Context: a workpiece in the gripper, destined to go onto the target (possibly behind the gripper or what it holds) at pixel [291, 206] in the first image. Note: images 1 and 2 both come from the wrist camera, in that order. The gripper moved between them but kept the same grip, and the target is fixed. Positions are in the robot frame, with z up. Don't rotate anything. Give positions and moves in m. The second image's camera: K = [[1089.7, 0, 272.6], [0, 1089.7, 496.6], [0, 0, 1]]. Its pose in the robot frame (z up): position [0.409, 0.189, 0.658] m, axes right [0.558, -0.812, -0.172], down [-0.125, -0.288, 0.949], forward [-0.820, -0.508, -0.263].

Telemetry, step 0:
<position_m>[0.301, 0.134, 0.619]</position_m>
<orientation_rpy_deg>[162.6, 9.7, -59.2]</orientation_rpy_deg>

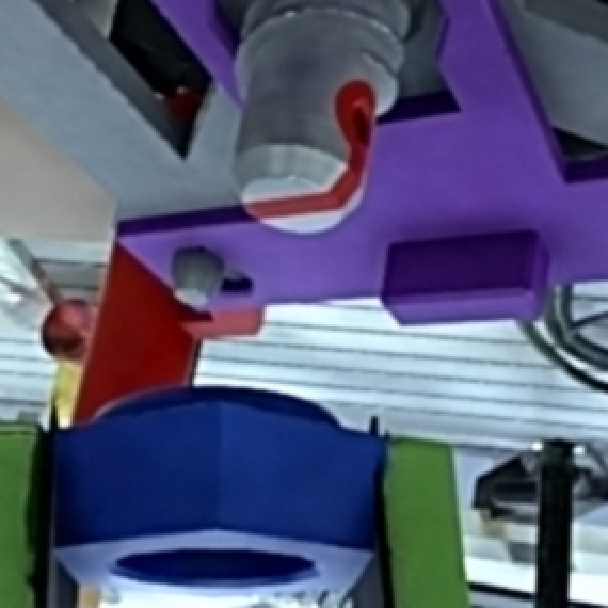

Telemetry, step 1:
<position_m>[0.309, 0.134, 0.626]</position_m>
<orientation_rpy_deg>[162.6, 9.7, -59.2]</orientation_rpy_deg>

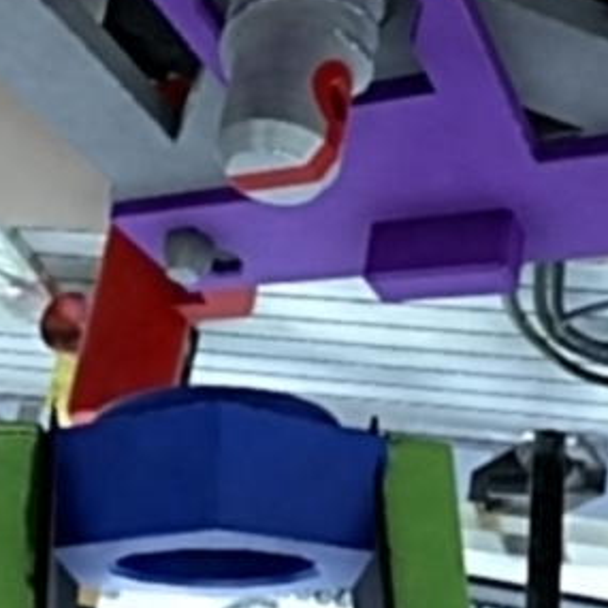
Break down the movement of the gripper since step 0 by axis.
[0.008, 0.000, 0.007]

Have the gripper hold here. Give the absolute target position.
[0.309, 0.134, 0.626]
